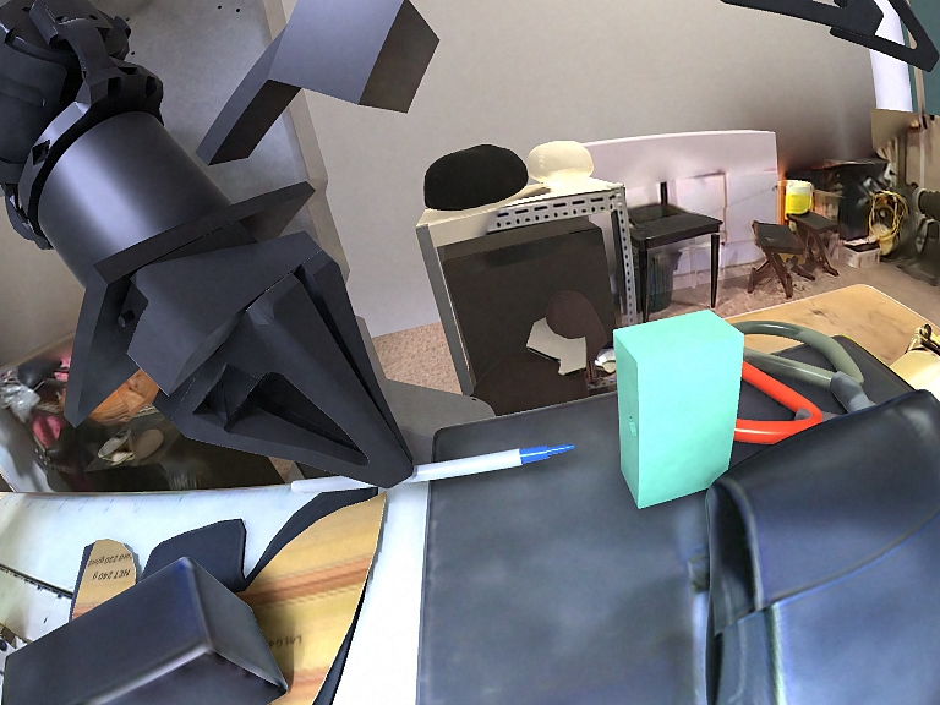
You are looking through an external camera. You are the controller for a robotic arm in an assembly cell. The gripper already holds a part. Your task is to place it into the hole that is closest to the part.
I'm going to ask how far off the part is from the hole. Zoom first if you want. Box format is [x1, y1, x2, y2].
[500, 340, 710, 550]
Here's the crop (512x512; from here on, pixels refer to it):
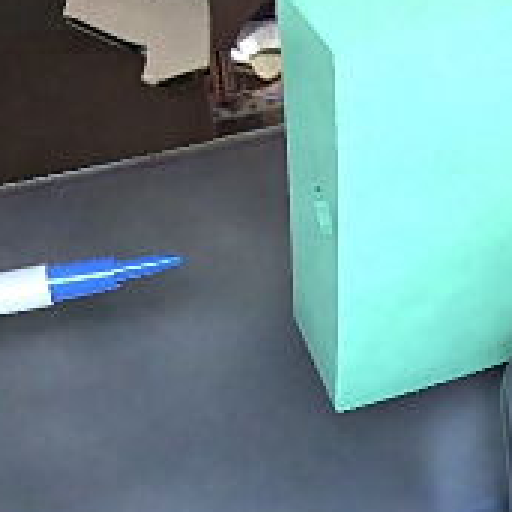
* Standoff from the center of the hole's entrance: 21.5 mm
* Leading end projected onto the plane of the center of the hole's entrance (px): (330, 222)
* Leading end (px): (180, 259)
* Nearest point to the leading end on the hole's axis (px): (175, 246)
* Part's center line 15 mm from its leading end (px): (71, 280)

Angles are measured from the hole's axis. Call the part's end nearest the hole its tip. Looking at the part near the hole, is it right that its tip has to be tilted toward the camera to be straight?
No
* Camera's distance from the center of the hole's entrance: 14.5 cm

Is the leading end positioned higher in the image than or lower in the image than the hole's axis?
Lower

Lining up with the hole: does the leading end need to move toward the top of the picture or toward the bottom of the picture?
Up
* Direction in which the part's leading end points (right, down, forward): [0.95, -0.22, -0.22]

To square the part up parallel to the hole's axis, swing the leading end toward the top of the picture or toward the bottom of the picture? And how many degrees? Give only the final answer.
0.8° up

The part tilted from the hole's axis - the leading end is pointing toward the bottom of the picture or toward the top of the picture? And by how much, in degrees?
0.8° down

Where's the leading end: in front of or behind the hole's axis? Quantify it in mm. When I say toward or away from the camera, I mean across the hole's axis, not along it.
2.4 mm in front
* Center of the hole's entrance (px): (323, 210)
